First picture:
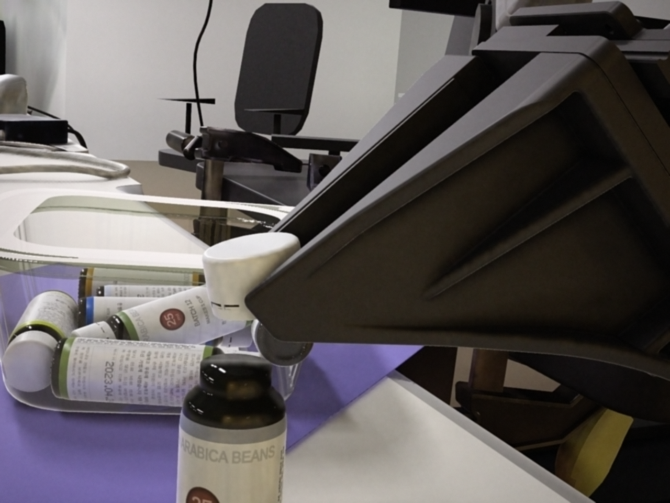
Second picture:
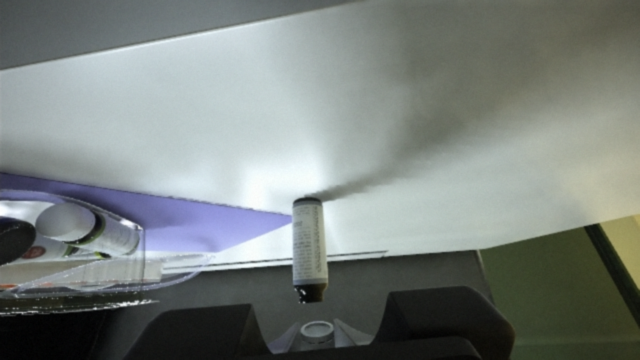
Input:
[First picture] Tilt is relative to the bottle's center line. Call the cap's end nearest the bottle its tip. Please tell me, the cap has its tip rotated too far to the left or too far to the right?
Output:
Too far to the right.

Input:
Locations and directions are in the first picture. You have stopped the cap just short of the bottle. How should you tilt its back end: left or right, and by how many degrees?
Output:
Right, 13°

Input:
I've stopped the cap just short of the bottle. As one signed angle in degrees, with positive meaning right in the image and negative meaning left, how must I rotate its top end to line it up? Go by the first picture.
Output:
13°

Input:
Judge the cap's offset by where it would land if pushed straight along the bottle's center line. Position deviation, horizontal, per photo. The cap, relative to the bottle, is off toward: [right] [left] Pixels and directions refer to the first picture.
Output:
Right

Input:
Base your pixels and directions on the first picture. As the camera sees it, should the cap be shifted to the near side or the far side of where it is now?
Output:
the far side

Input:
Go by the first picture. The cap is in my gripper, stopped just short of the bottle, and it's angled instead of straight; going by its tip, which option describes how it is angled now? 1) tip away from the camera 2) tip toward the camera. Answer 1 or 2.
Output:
1
